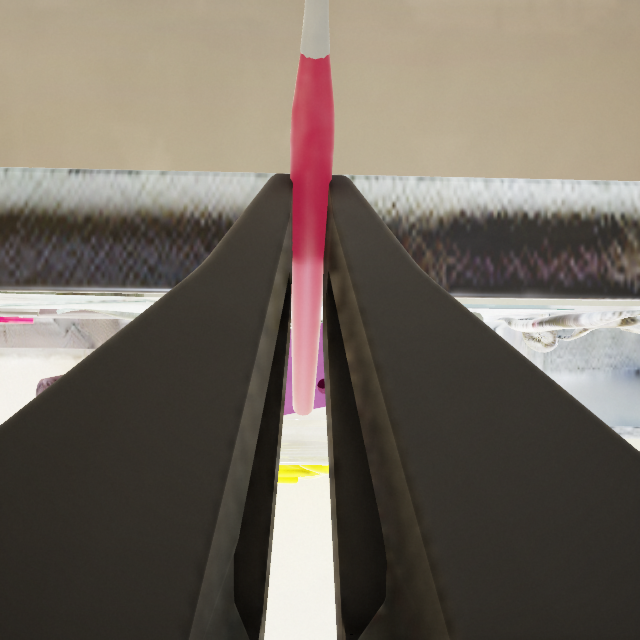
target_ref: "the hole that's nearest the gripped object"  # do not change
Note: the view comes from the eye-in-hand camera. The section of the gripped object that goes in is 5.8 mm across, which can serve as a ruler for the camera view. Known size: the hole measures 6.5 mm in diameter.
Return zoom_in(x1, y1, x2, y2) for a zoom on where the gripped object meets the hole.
zoom_in(220, 340, 370, 490)
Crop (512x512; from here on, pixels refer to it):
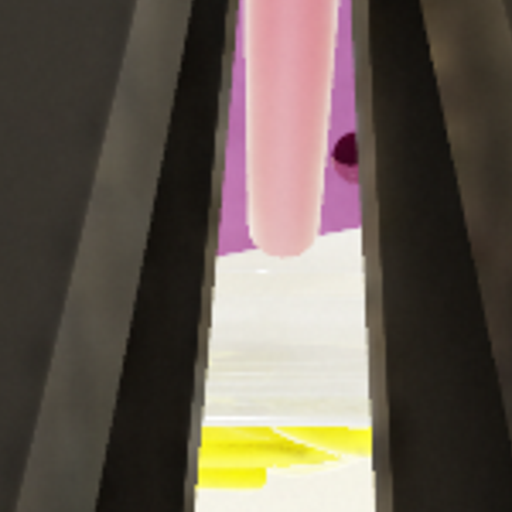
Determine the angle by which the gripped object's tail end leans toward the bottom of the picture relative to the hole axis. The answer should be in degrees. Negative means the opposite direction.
-33
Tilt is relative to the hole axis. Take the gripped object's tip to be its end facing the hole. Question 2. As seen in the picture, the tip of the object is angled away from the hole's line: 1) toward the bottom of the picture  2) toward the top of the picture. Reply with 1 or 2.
1
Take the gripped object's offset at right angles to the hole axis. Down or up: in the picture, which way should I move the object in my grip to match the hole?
down
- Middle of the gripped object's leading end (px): (283, 230)
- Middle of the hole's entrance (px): (358, 157)
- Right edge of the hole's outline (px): (386, 157)
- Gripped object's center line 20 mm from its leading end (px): (287, 107)
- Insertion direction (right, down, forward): [-0.04, 0.02, 1.00]
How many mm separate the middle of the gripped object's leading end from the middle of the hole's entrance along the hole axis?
Can't tell exactly when looking along the axis: roughly 71 to 94 mm. A side view would help.
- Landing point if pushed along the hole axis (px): (277, 136)
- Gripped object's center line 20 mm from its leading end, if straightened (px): (286, 274)
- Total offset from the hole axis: 10.0 mm
